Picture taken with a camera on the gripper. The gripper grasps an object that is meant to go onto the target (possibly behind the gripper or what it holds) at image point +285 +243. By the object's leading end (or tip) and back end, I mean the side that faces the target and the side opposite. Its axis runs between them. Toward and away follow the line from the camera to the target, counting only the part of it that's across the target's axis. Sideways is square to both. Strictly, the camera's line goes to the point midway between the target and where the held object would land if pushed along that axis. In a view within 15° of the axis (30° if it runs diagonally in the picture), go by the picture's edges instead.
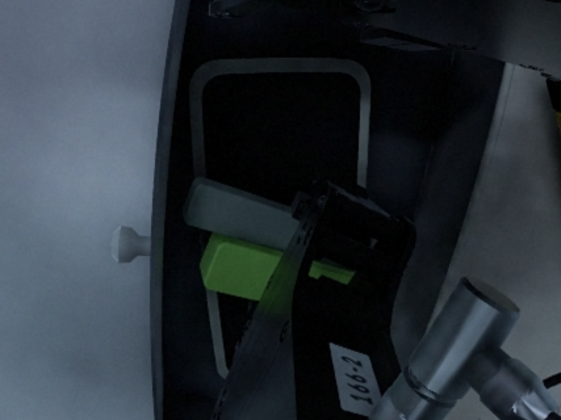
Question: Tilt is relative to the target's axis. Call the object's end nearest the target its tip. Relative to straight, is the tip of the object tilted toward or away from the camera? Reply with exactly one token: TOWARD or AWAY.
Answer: TOWARD
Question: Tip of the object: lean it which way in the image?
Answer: Right
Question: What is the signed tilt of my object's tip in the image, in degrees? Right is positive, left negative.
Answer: -3°
